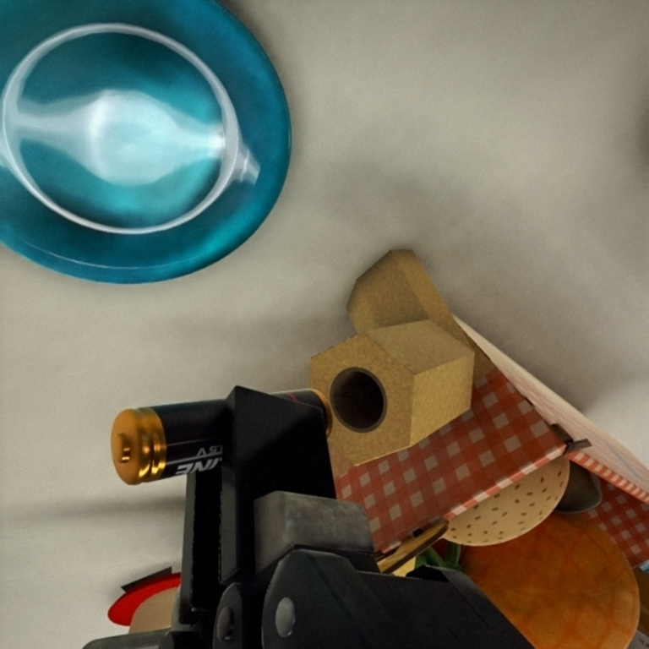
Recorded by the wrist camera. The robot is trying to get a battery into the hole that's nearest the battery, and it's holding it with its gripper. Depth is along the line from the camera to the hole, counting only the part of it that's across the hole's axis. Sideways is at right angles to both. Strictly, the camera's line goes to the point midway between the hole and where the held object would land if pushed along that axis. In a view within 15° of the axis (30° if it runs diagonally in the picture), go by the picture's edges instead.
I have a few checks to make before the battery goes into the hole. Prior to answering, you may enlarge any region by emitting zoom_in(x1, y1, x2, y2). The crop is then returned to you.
zoom_in(120, 280, 470, 630)
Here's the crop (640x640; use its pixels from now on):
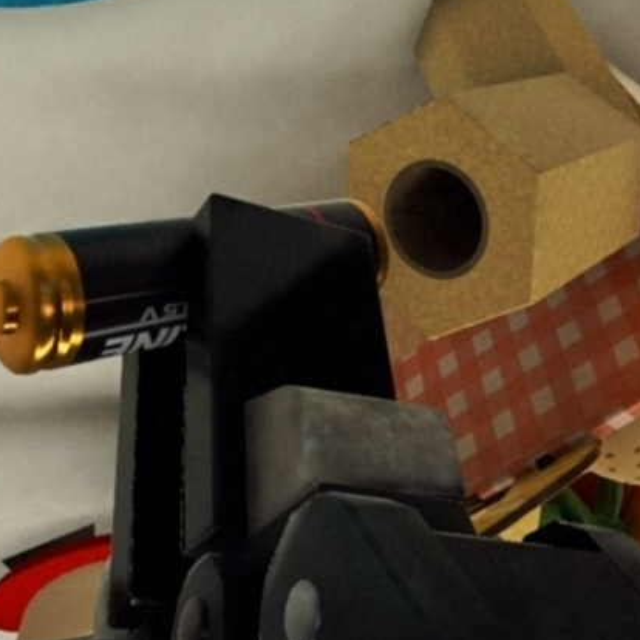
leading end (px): (356, 250)
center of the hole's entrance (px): (434, 219)
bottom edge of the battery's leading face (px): (369, 302)
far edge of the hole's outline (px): (393, 235)
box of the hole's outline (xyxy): [390, 167, 482, 271]
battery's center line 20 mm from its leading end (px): (236, 269)
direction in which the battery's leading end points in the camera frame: [0.72, 0.00, 0.70]
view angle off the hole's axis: 32 degrees
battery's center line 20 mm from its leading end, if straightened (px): (263, 286)
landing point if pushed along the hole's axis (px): (454, 212)
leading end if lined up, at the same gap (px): (335, 258)
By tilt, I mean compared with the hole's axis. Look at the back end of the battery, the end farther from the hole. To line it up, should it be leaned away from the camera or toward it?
Toward it
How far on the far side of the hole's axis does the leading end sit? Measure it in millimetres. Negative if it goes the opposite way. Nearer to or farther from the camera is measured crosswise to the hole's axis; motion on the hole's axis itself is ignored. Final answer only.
-3.9
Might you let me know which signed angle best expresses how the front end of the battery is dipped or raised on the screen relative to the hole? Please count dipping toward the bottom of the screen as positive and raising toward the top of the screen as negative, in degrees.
+9°
